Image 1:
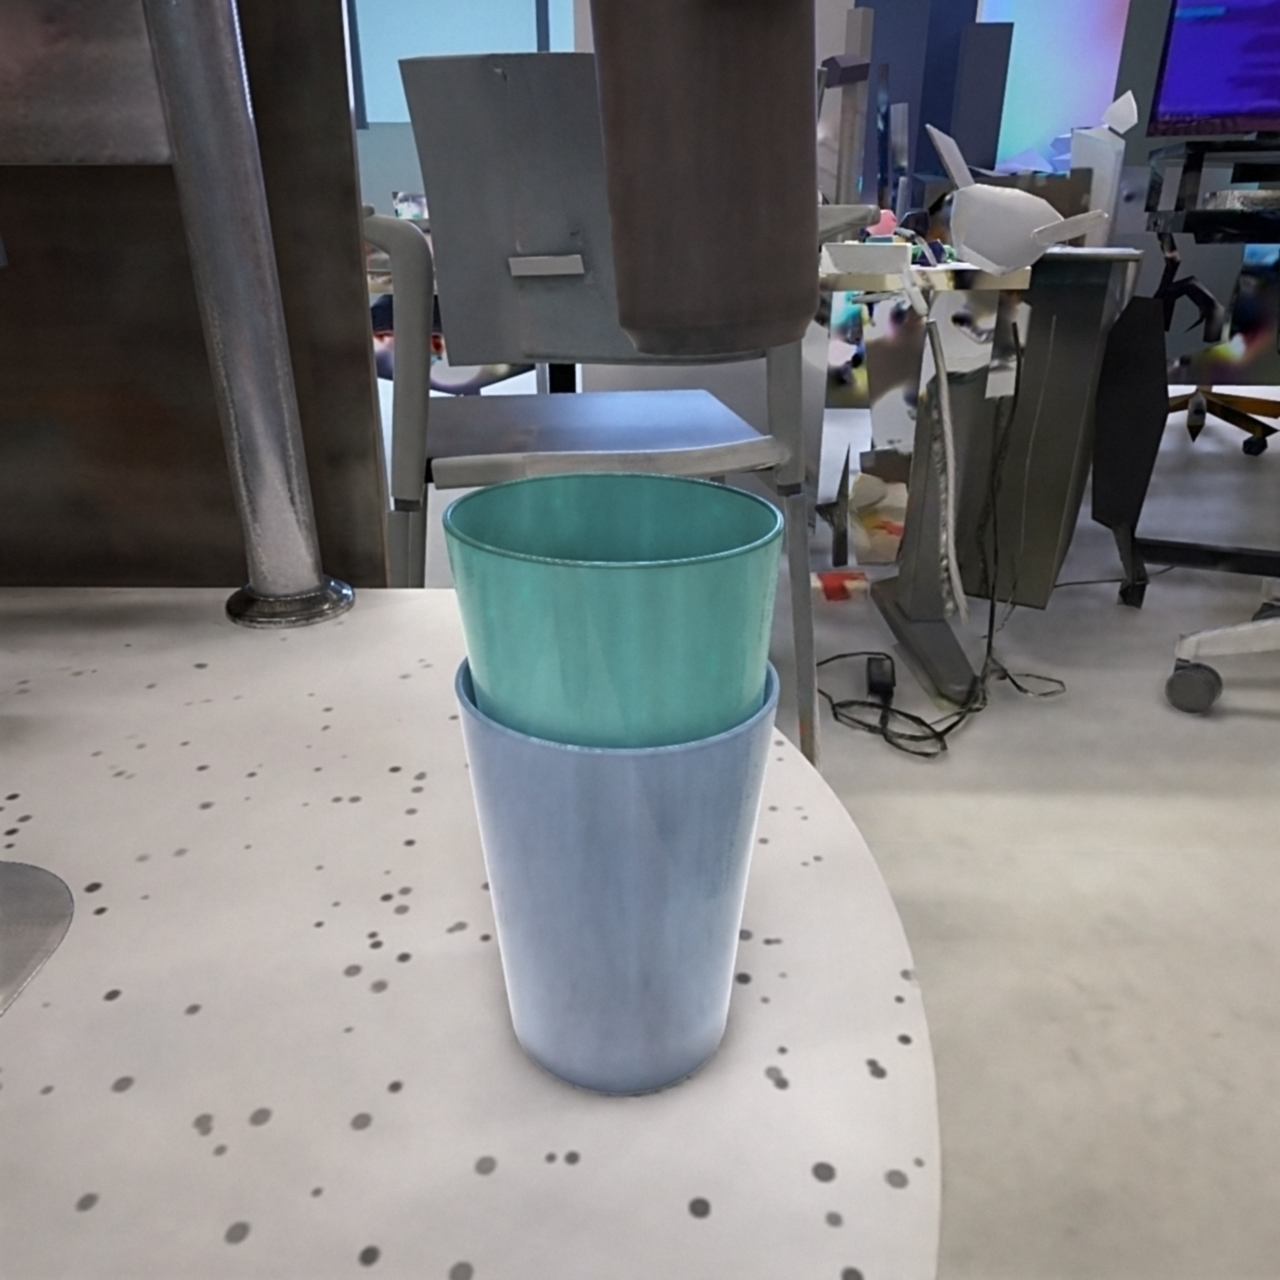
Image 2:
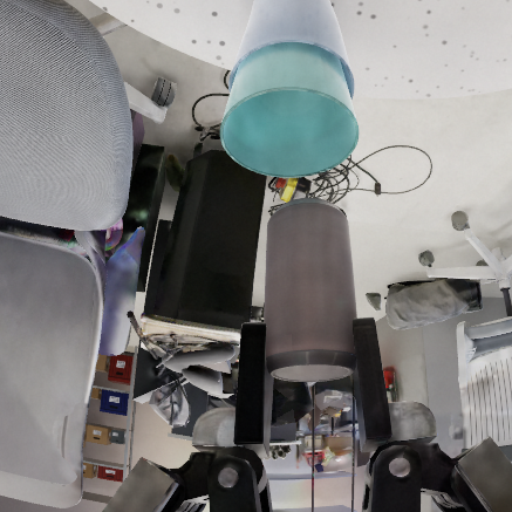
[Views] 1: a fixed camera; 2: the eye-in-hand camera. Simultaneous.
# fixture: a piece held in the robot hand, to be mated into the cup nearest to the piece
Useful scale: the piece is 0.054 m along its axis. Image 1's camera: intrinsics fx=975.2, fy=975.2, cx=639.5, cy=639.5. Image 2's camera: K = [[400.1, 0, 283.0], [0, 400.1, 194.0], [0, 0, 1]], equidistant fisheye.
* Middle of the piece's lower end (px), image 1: (719, 342)
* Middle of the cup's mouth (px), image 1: (614, 513)
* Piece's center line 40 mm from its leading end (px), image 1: (702, 9)
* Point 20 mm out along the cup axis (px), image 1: (613, 367)
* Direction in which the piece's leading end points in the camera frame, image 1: [0.09, 0.91, 0.40]
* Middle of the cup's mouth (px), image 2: (289, 138)
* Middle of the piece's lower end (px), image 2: (307, 218)
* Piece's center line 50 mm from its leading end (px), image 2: (311, 361)
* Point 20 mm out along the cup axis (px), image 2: (289, 186)
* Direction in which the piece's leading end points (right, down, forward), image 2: [0.01, -0.79, 0.62]
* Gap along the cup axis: 22.2 mm
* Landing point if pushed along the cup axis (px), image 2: (306, 167)
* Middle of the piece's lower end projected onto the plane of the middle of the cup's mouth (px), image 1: (714, 496)
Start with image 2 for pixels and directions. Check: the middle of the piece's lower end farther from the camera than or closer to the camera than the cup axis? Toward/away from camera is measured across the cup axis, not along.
Farther
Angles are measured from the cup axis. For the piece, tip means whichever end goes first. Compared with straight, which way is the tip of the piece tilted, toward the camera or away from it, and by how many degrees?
Away from the camera, 5.0°
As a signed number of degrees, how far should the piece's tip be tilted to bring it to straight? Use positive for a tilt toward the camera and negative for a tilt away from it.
+5.0°
